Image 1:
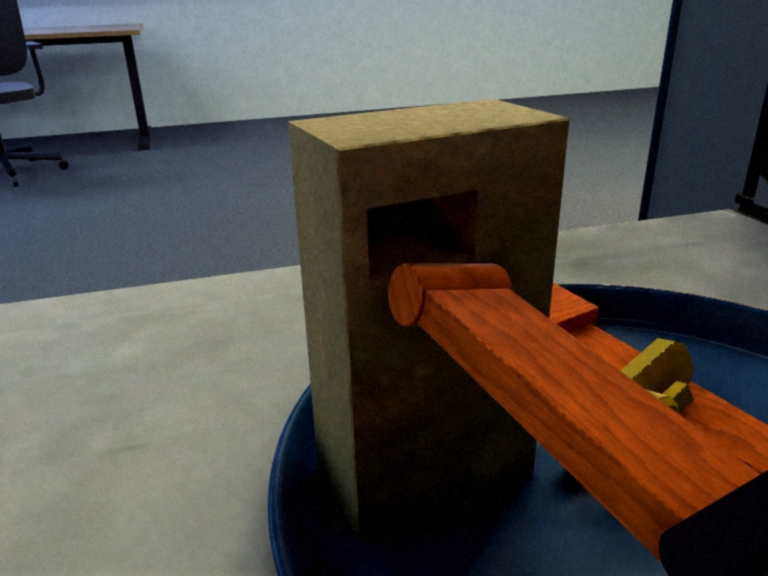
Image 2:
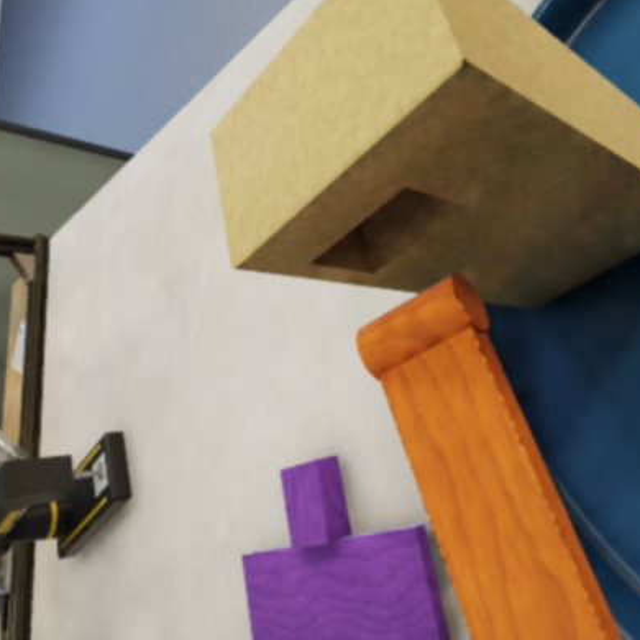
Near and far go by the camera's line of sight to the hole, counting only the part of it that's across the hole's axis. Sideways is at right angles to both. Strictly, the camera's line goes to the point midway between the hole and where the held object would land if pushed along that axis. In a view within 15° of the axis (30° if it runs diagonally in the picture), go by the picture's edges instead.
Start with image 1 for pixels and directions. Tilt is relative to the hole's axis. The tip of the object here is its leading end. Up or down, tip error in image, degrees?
Up 2°
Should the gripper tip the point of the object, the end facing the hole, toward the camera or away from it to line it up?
Away from it
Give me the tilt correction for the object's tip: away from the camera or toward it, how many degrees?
Away from the camera, 5°
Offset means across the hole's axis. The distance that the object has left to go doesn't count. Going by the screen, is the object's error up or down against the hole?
The error is down on the screen.
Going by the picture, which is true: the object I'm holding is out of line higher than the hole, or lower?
lower
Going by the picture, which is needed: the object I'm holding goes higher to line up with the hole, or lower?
higher
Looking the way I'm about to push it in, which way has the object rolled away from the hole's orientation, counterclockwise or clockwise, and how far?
Clockwise, 13°.
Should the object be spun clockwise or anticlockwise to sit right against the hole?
anticlockwise
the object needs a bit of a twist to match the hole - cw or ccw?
ccw
